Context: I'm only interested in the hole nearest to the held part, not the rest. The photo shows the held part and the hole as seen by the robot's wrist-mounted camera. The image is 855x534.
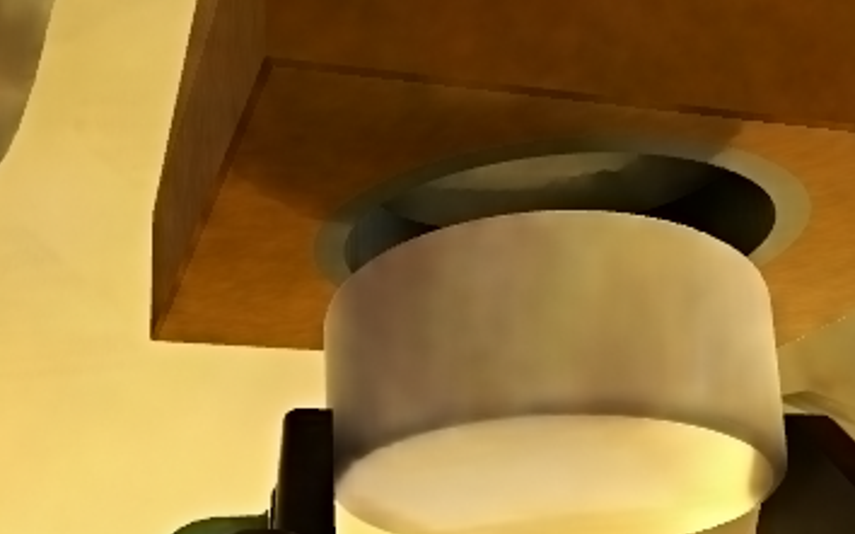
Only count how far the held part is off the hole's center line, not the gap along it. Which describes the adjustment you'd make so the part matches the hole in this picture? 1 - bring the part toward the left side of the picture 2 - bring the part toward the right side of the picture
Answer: 2
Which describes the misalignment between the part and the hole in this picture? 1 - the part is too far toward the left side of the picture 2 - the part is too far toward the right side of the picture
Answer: 1
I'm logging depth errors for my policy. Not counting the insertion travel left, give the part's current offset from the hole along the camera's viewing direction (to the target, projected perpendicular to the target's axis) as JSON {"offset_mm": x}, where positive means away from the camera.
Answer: {"offset_mm": -12.1}
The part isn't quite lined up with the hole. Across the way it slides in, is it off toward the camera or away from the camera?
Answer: toward
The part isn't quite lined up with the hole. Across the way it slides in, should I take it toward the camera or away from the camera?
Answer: away
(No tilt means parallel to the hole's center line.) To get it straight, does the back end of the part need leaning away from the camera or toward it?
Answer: Away from the camera
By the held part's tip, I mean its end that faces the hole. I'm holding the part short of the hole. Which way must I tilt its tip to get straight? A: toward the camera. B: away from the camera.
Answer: A
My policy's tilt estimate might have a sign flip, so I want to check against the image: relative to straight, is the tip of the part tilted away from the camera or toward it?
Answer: The tip is tilted away from the camera.
